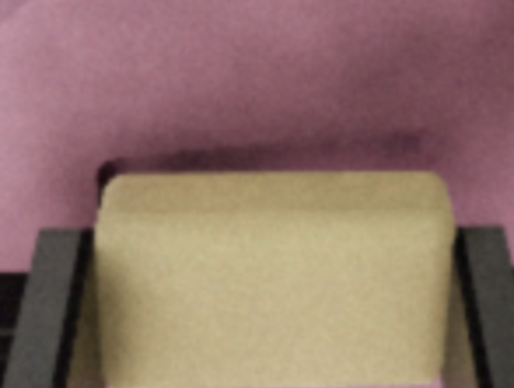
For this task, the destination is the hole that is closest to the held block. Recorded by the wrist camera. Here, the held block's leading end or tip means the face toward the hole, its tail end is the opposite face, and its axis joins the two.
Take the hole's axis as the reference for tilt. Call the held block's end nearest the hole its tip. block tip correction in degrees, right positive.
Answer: -6

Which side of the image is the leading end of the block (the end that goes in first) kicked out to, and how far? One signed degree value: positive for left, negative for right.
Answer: -6°

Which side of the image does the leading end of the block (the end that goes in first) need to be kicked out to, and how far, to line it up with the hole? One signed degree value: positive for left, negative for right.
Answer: 6°

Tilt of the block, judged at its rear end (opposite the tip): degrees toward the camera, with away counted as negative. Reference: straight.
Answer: 12°

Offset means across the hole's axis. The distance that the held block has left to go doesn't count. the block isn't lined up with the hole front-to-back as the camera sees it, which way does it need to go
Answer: back, away from the camera
